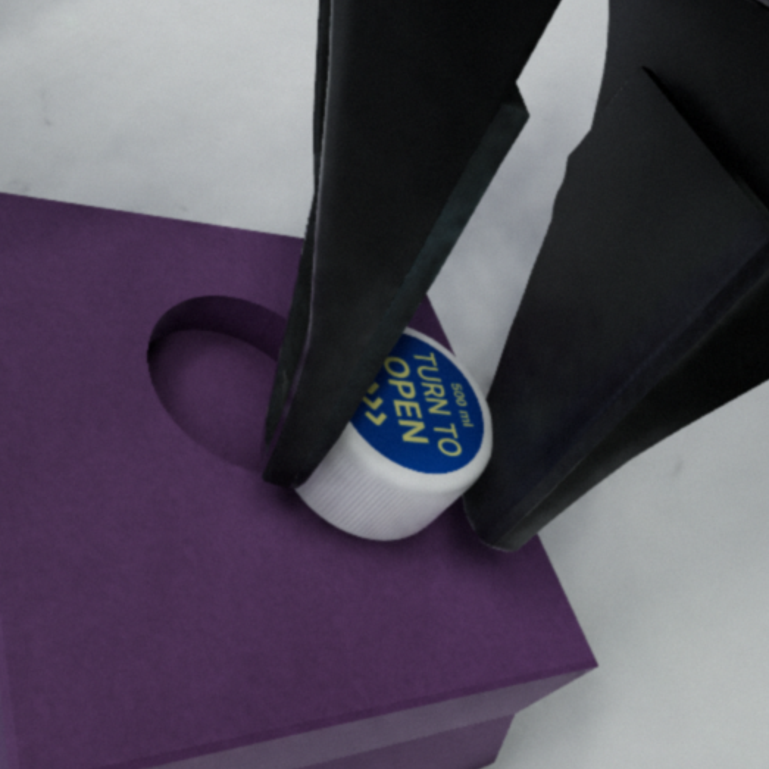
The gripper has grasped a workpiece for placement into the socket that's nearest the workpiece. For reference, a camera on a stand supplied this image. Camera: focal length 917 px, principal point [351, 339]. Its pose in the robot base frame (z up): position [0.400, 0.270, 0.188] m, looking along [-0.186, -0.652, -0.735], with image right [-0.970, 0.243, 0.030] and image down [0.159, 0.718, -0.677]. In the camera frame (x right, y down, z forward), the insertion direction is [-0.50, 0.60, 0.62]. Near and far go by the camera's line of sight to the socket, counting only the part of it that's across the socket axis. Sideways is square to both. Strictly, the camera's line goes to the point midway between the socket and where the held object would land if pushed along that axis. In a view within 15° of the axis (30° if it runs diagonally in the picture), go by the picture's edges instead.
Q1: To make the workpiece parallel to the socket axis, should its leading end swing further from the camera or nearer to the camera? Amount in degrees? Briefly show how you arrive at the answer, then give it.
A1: Leading end at [362, 452]
10 mm back along its center line: [392, 419]
If it were straight, that would be at [396, 418]
The difference has a component of 3.4 px nearer to the camera
At about 4.32 px/mm, that's 3.4 / 4.32 = 0.8 mm
Its rear end leans asin(0.8 / 10) = 5° that way, so its leading end points further from the camera
Answer: nearer, 5 degrees

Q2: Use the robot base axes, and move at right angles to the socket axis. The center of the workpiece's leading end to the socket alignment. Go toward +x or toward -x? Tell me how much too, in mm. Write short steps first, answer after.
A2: Move to the right ≈ -21.1 mm, along [-0.63, 0.66, -0.40]
Move further from the camera ≈ -1.1 mm, along [-0.62, -0.74, -0.25]
x: -21.1 × -0.63 + -1.1 × -0.62 = 14.0 mm
Answer: +x, 14.0 mm

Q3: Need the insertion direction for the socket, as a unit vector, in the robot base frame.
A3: [0.46, -0.10, -0.88]

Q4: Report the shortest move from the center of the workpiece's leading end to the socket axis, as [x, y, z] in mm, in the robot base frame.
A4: [14.0, -13.1, 8.8]
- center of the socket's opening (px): [250, 379]
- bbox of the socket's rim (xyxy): [147, 296, 344, 473]
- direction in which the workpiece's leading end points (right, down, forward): [-0.44, 0.58, 0.68]
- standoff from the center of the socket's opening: 2.7 mm
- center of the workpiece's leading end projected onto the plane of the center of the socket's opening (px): [354, 461]
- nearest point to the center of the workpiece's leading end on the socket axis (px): [258, 369]
